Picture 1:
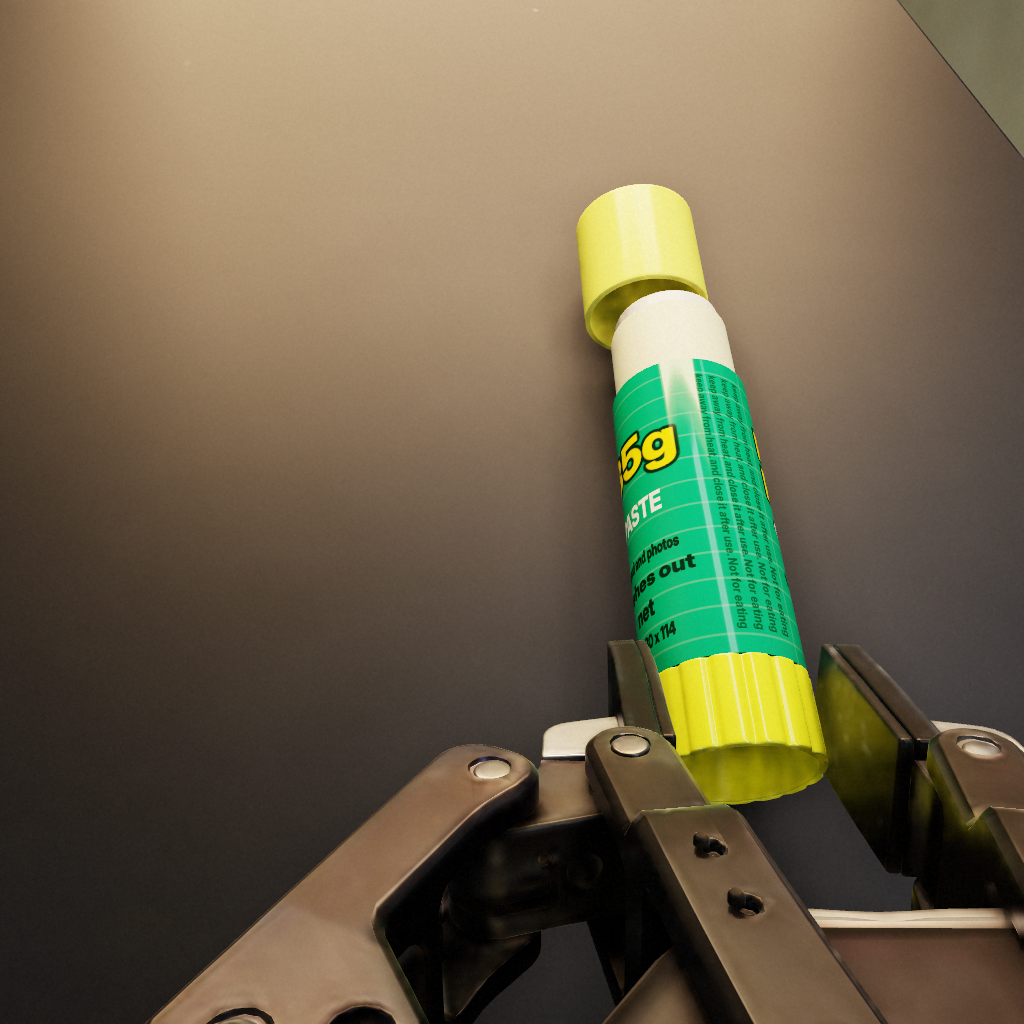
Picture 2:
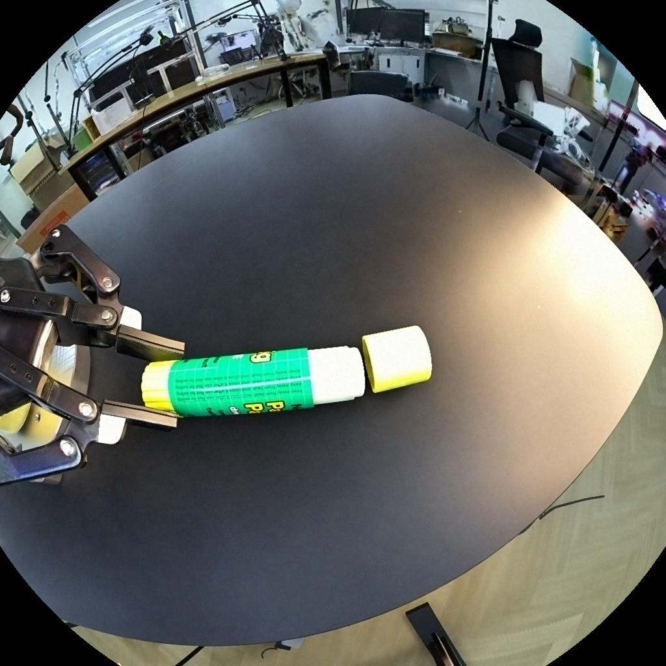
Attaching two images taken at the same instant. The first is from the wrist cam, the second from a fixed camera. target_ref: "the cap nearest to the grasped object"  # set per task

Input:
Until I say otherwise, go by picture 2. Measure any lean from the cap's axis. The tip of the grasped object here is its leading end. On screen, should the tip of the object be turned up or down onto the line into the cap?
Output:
up
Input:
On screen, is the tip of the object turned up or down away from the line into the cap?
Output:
down
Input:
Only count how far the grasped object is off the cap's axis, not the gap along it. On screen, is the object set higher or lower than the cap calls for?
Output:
lower
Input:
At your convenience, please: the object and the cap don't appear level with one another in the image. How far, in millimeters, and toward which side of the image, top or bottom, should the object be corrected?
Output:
Toward the top, 2.5 mm
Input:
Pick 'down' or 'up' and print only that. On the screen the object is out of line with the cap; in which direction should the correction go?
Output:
up
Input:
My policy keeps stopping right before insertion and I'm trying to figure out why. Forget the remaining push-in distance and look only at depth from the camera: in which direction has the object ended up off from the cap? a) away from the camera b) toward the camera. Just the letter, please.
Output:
b
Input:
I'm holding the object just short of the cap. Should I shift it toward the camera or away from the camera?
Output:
I should shift it away from the camera.
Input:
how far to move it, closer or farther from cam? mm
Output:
farther, 3.7 mm
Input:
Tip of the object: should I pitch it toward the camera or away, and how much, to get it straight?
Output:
Toward, 7°
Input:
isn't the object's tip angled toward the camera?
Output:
no
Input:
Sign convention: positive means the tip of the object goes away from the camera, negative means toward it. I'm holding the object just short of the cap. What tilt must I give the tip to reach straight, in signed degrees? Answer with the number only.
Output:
-7
